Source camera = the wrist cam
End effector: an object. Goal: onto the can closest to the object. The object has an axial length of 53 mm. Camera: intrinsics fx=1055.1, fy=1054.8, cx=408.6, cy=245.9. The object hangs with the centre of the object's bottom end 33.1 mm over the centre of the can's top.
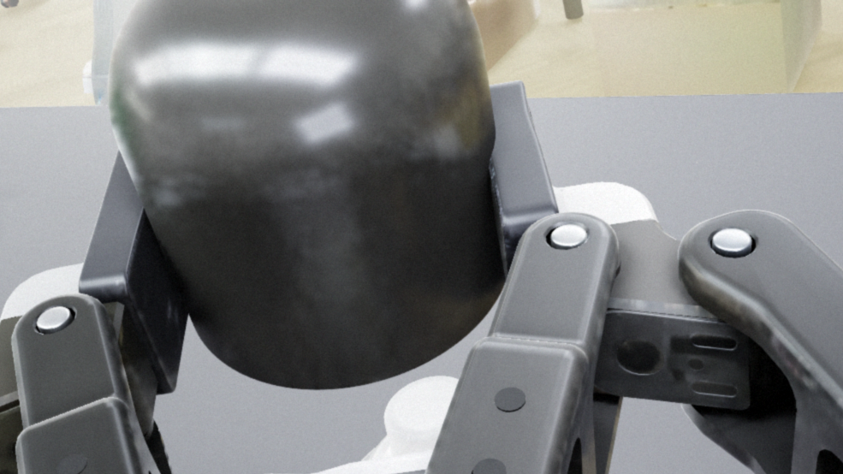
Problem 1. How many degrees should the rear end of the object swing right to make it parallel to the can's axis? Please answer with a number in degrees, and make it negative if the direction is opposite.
-3.2
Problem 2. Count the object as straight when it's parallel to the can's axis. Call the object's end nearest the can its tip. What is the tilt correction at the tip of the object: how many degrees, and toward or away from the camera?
11.8° toward the camera
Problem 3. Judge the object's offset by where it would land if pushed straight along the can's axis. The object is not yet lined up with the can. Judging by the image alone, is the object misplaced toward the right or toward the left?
Toward the left
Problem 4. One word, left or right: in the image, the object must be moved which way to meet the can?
right
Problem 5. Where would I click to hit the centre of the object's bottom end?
x=348, y=261
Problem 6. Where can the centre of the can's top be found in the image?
x=427, y=404
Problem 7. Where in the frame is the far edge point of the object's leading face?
x=319, y=167
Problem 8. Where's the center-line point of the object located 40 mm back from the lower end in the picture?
x=290, y=51
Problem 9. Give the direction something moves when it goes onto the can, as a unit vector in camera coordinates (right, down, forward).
[0.26, 0.82, 0.51]
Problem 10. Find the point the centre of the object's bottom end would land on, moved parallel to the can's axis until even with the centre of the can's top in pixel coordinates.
x=402, y=413
